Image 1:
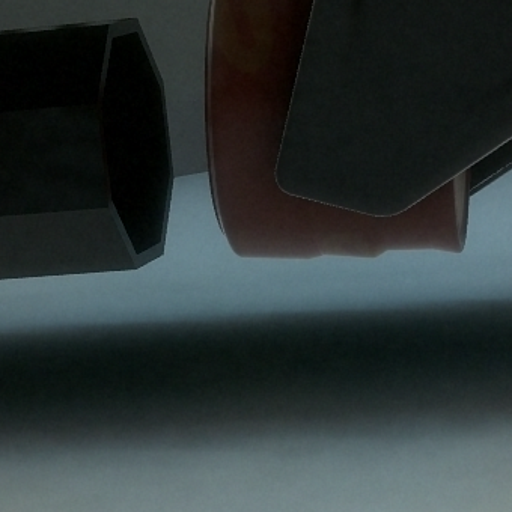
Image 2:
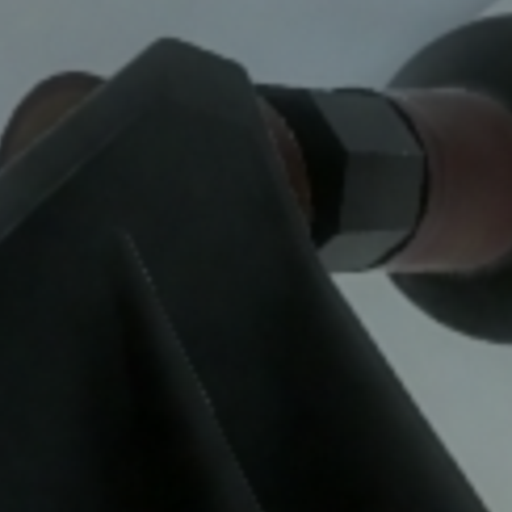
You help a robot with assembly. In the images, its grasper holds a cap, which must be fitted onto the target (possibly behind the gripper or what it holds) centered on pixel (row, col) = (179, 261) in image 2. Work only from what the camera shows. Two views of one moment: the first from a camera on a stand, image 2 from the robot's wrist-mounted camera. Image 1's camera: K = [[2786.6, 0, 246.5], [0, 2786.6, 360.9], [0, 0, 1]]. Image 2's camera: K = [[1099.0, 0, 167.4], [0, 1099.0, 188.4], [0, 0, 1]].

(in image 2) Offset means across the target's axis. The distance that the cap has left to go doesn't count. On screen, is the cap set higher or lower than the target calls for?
lower
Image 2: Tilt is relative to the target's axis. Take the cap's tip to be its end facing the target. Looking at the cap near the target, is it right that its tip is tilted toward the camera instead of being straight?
Yes
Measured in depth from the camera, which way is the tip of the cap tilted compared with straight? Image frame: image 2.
Toward the camera
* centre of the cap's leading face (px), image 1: x=223, y=103
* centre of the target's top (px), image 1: x=137, y=142
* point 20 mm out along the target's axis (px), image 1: x=325, y=126
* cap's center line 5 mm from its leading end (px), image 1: x=271, y=102
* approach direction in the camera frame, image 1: [-0.97, 0.06, 0.25]
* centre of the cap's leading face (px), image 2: x=221, y=208
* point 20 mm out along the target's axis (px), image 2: x=164, y=179
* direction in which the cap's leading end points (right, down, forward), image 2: [0.74, -0.01, 0.67]
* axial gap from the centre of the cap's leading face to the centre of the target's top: 9.1 mm
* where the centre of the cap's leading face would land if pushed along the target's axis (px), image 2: x=263, y=206
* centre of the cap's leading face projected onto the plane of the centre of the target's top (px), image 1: x=139, y=110
